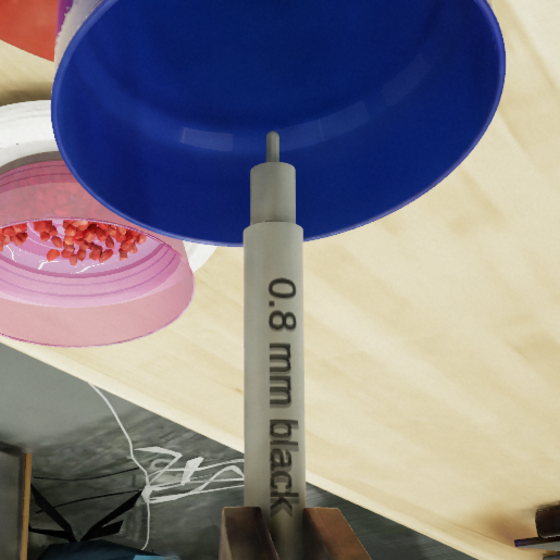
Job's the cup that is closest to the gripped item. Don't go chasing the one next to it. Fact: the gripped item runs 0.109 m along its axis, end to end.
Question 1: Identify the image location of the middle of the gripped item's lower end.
(272, 131)
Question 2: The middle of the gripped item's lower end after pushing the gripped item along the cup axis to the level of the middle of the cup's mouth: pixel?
(271, 121)
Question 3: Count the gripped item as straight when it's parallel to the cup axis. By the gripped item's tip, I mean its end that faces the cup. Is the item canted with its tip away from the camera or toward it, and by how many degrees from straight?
Tip toward the camera, 15°
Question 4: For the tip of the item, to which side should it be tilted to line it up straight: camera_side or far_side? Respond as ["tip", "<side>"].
["tip", "far_side"]
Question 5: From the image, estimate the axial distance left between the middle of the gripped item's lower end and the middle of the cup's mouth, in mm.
2
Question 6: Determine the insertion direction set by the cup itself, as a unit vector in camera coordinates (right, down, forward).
[-0.02, -0.92, 0.38]
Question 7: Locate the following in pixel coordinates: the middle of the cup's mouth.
(272, 120)
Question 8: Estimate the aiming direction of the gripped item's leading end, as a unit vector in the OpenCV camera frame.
[0.01, -0.99, 0.13]
